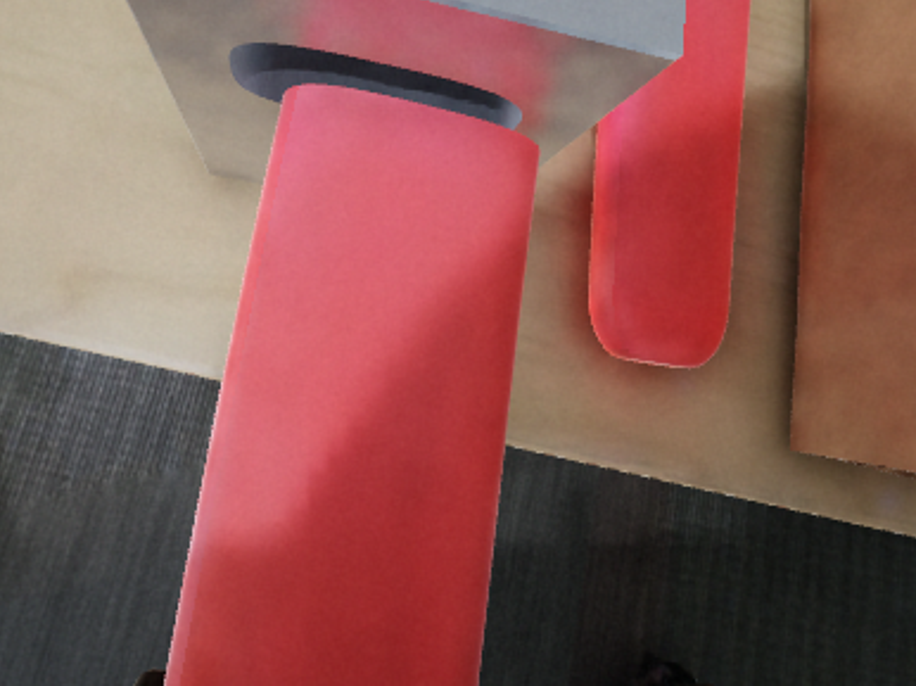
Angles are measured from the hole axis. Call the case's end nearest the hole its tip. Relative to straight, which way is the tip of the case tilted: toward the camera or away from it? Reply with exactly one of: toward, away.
away

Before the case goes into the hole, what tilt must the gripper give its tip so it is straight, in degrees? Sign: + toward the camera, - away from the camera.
+7.2°

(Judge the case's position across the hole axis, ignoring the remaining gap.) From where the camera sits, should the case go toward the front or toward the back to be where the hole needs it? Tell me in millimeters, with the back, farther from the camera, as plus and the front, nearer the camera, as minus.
-2.4 mm

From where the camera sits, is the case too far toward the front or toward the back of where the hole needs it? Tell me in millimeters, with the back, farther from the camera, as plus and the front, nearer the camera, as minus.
+2.4 mm

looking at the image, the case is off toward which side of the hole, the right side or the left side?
the right side
